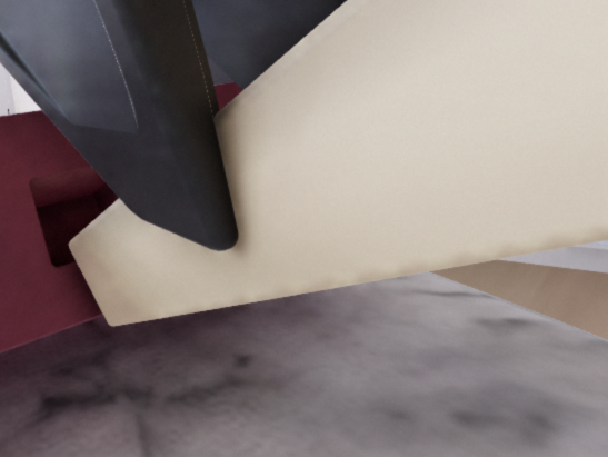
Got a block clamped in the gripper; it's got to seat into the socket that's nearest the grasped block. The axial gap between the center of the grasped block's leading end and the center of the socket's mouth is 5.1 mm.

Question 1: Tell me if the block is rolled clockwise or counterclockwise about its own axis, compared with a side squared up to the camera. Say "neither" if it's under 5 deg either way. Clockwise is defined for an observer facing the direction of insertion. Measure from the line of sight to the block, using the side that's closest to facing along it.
neither
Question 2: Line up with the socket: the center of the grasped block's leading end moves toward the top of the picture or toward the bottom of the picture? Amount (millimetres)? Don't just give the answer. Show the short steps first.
Leading end at (144, 250), socket at (103, 205)
Gap along the axis ≈ 5.1 mm
Pushed straight in, it lands at (130, 255)
Its miss has a component of 56.8 px toward the bottom of the picture
Scale that way ≈ 5.69 px/mm
Offset = 56.8 / 5.69 = 10.0 mm
Final answer: Up, 10.0 mm
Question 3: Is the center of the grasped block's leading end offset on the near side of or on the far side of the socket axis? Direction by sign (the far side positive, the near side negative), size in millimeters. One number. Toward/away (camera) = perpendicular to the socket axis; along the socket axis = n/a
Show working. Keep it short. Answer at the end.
Leading end at (144, 250), socket at (103, 205)
Gap along the axis ≈ 5.1 mm
Pushed straight in, it lands at (130, 255)
Its miss has a component of 0.9 px to the far side
Scale that way ≈ 4.7 px/mm
Offset = 0.9 / 4.7 = 0.2 mm
Final answer: 0.2
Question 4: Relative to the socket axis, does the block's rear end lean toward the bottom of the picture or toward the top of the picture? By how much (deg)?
Up, 3 deg
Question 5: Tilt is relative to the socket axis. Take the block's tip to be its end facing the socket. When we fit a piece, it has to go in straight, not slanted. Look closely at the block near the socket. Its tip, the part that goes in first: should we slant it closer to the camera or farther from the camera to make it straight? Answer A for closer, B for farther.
A
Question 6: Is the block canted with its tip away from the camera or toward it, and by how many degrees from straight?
Tip away from the camera, 3°
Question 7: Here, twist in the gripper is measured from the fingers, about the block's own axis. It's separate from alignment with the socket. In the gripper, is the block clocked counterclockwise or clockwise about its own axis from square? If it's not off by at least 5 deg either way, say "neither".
neither
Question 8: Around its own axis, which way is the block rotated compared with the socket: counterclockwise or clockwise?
Counterclockwise
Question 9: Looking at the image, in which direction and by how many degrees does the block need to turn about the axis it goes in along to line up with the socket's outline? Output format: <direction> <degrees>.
clockwise 10
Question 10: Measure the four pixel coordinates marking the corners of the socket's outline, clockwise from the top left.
(27, 179), (145, 154), (177, 231), (52, 268)
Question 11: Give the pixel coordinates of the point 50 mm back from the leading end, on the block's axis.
(422, 108)
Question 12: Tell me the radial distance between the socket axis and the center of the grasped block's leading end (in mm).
10.0 mm
